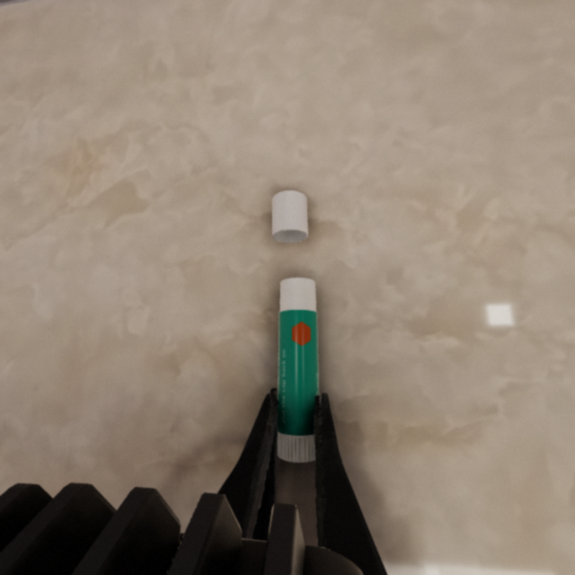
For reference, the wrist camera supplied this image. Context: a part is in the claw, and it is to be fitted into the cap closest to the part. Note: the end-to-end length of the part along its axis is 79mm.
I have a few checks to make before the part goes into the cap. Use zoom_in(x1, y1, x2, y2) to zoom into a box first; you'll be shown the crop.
zoom_in(170, 210, 410, 450)
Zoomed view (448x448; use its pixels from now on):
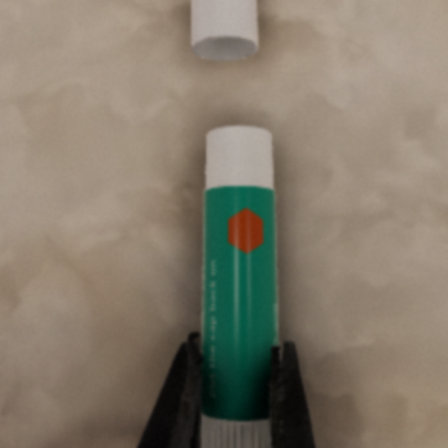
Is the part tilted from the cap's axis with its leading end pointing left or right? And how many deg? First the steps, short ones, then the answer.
Leading end at [239, 134]
50 mm back along its center line: [240, 327]
If it were straight, that would be at [242, 325]
The difference has a component of 3.0 px left
At about 3.96 px/mm, that's 3.0 / 3.96 = 0.8 mm
Its rear end leans asin(0.8 / 50) = 1° that way, so its leading end points right
Answer: 1° right
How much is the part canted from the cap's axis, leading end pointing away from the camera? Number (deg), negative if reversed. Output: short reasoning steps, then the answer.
If it were straight, the part would be seen about 78° from end-on
It's seen about 73° from end-on
Its rear end leans 78 - 73 = 5° closer to the camera, so its leading end points farther from the camera
Answer: 5
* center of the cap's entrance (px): [224, 48]
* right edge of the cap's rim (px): [256, 48]
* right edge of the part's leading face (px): [271, 134]
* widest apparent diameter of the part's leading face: 65 px
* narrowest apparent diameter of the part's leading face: 18 px
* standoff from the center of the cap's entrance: 25.8 mm
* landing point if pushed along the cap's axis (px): [237, 46]
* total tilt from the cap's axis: 4°
